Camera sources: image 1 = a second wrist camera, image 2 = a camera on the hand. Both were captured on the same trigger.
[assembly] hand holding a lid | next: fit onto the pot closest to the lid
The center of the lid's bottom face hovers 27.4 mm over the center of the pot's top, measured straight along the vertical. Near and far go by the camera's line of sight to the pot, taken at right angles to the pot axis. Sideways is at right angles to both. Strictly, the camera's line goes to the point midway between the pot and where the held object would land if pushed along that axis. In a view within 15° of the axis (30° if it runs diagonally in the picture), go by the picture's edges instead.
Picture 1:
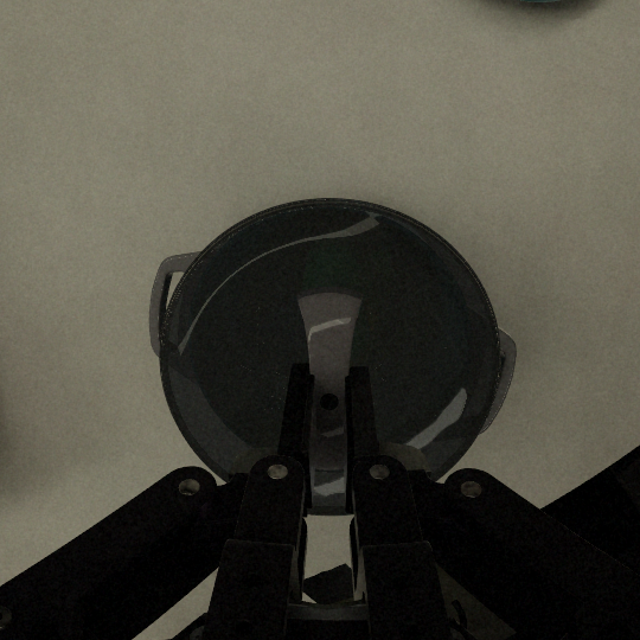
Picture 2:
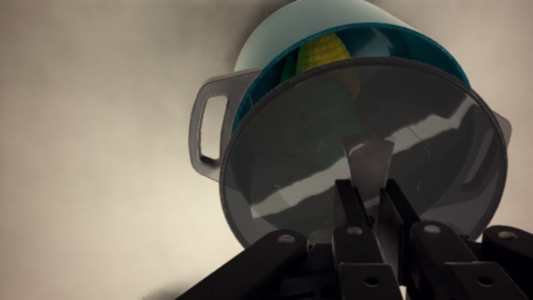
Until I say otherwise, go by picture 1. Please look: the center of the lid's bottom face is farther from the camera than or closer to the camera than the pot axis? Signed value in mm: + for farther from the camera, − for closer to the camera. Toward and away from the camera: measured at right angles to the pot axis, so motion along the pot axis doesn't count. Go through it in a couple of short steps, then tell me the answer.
Picture 1: leading end at (329, 375), pot at (324, 353)
Picture 2: leading end at (359, 189), pot at (354, 148)
Let g be the gap along the axis, d the offset away from picture 1's camera, and s the offset to the right in picture 1
s ≈ 3.9 mm
In picture 1 it looks 6.2 mm out along the axis: 0.38 g + 0.92 d - 0.03 s = 6.2
In picture 2 it looks 15.7 mm out along the axis: 0.55 g - 0.63 d - 0.56 s = 15.7
Solving: g = 27.4 mm, d = -4.5 mm
=> -4.5

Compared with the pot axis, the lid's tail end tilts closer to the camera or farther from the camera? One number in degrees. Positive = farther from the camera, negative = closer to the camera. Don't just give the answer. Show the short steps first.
If it were straight, the lid would be seen about 25° from end-on
It's seen about 23° from end-on
Its tail end leans 25 - 23 = 2° closer to the camera, so its leading end points farther from the camera
=> -2

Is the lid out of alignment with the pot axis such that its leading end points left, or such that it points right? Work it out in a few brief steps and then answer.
Leading end at (329, 375)
10 mm back along its center line: (329, 388)
If it were straight, that would be at (326, 388)
The difference has a component of 3.1 px right
At about 3.31 px/mm, that's 3.1 / 3.31 = 0.9 mm
Its tail end leans asin(0.9 / 10) = 5° that way, so its leading end points left
=> Left
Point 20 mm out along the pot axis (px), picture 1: (317, 374)
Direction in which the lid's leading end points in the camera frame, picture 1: [0.00, -0.14, 0.99]
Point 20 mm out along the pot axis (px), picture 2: (366, 171)
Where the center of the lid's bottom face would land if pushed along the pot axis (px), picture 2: (343, 155)
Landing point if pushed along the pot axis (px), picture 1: (337, 346)

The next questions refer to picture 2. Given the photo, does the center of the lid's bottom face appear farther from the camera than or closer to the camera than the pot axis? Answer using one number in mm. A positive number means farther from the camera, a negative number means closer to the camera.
1.0
